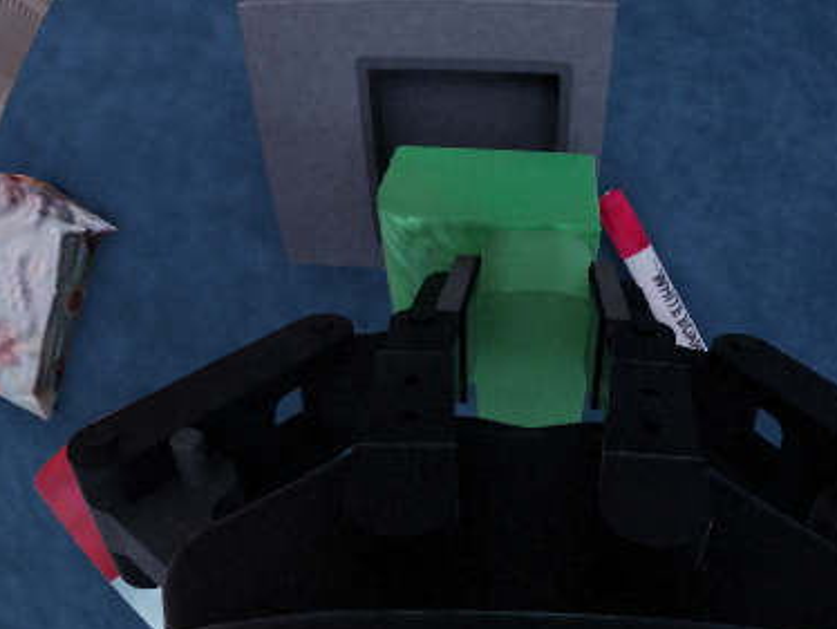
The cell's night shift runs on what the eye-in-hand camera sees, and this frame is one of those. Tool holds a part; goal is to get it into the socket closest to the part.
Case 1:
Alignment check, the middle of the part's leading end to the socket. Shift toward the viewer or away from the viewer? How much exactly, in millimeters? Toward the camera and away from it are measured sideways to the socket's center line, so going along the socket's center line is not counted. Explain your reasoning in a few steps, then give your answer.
Leading end at [494, 233], socket at [464, 161]
Gap along the axis ≈ 21.8 mm
Pushed straight in, it lands at [498, 196]
Its miss has a component of 29.4 px away from the viewer
Scale that way ≈ 2.41 px/mm
Offset = 29.4 / 2.41 = 12.2 mm
So: 12.2 mm toward

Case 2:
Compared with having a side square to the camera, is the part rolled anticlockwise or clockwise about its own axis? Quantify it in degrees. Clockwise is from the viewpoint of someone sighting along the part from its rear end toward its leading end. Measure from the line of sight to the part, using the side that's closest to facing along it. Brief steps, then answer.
Across its leading end, its midline runs from [404, 229] to [585, 237]
Square to the camera, that would run from [404, 221] to [584, 245]
So it's rolled about 6° anticlockwise
So: 6° anticlockwise

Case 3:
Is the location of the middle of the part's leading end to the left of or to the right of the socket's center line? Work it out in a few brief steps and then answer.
Leading end at [494, 233], socket at [464, 161]
Gap along the axis ≈ 21.8 mm
Pushed straight in, it lands at [498, 196]
Its miss has a component of 39.5 px to the right
Scale that way ≈ 2.86 px/mm
Offset = 39.5 / 2.86 = 13.8 mm
So: right

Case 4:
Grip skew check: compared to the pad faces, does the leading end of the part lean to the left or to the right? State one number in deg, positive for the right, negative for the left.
0

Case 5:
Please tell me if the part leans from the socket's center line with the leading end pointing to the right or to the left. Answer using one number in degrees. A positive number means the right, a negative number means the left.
+1
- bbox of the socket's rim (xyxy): [366, 68, 561, 242]
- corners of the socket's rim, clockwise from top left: [366, 68], [561, 73], [550, 242], [384, 235]
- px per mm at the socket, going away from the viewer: 2.5
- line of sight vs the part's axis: 38°
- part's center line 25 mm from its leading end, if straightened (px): [488, 285]
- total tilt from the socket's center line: 1°
